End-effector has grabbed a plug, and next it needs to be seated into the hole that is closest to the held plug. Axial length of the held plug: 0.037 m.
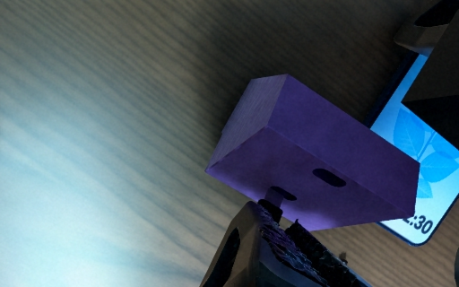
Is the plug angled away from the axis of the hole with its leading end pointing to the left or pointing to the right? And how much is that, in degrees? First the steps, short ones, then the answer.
Leading end at (276, 192)
10 mm back along its center line: (268, 212)
If it were straight, that would be at (269, 212)
The difference has a component of 0.8 px to the left
At about 2.36 px/mm, that's 0.8 / 2.36 = 0.3 mm
Its rear end leans asin(0.3 / 10) = 2° that way, so its leading end points to the right
Final answer: 2° right
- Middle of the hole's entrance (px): (283, 193)
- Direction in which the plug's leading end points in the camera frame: [0.40, -0.79, 0.46]
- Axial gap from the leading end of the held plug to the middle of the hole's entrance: 0.6 mm
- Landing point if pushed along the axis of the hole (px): (276, 191)
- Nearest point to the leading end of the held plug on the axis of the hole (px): (282, 194)
